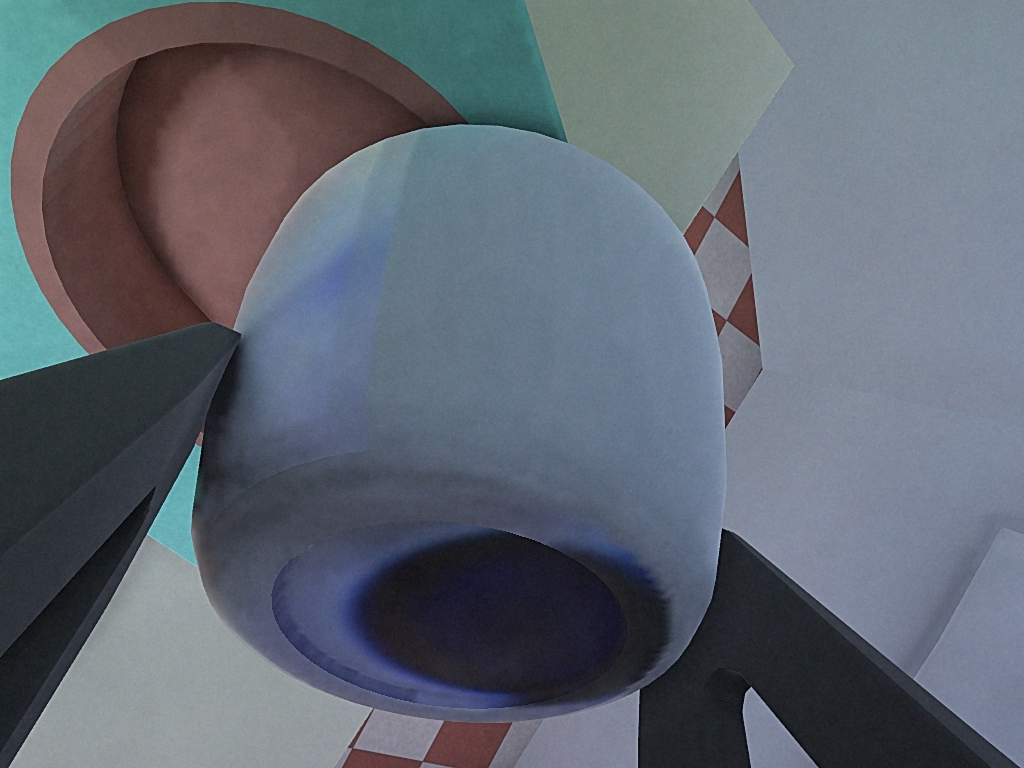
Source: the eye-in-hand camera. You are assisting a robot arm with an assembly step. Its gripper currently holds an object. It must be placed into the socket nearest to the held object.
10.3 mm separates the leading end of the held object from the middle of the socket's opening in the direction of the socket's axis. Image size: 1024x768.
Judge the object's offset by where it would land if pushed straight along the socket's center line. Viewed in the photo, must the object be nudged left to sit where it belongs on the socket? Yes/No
Yes

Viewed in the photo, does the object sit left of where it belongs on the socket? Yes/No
No

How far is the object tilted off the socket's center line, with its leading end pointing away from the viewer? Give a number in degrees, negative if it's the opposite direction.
1
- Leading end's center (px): (475, 371)
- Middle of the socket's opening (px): (288, 311)
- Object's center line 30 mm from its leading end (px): (449, 558)
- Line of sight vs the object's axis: 41 degrees
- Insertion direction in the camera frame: [-0.07, -0.69, 0.72]
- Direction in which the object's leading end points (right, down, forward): [0.05, -0.67, 0.75]
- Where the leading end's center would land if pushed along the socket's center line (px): (473, 326)
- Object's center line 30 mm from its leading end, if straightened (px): (483, 564)
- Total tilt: 7 degrees
